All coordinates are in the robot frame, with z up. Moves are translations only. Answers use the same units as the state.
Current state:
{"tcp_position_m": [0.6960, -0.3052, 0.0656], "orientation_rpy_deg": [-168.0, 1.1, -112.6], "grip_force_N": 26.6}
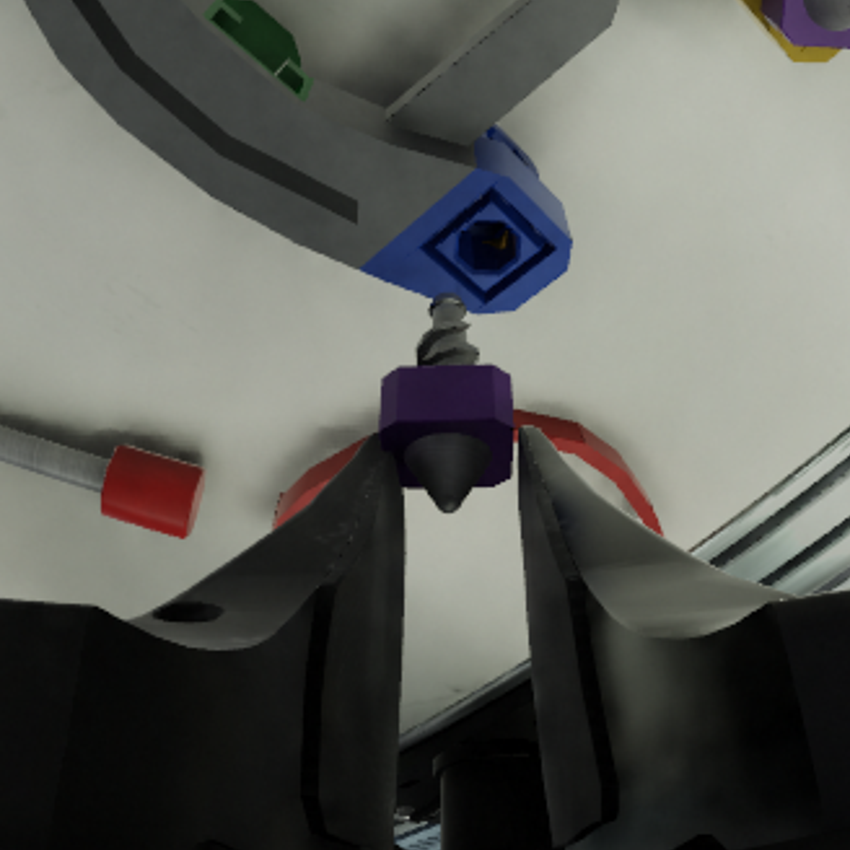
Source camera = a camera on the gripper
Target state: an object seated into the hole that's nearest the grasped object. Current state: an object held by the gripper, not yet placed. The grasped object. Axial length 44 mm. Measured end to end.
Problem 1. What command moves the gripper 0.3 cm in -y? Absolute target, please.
[0.6960, -0.3082, 0.0656]
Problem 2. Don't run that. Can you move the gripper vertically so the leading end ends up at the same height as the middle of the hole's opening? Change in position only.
[0.0000, 0.0000, -0.0182]
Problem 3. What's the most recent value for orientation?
[-168.0, 1.1, -112.6]
